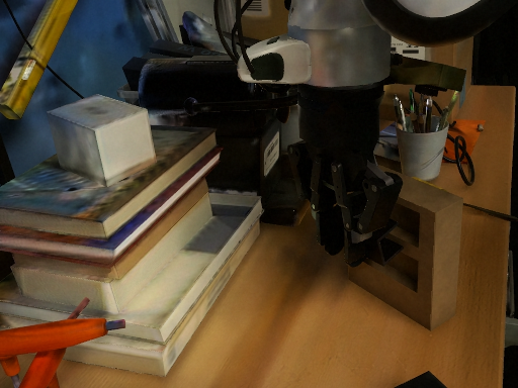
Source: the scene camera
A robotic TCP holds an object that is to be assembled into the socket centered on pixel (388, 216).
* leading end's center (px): [373, 222]
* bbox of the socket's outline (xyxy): [360, 186, 419, 248]
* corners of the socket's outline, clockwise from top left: [360, 186], [419, 213], [418, 248], [361, 219]
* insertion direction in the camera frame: [0.81, -0.34, 0.48]
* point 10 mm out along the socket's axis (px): [381, 220]
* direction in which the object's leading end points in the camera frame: [0.75, -0.56, 0.36]
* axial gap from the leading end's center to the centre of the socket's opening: 6 mm
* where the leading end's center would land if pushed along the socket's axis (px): [377, 220]
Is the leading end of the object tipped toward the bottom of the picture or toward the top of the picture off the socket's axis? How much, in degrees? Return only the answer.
12° up
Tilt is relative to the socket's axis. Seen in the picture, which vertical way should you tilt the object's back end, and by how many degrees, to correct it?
Up, 12°
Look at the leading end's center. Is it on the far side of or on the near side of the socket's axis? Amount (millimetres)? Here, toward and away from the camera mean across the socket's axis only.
20 mm to the far side
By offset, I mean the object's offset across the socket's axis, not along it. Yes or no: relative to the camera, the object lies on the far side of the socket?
Yes
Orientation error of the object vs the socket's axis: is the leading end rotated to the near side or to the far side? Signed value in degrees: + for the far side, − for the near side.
-9
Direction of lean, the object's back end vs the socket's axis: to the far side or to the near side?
far side
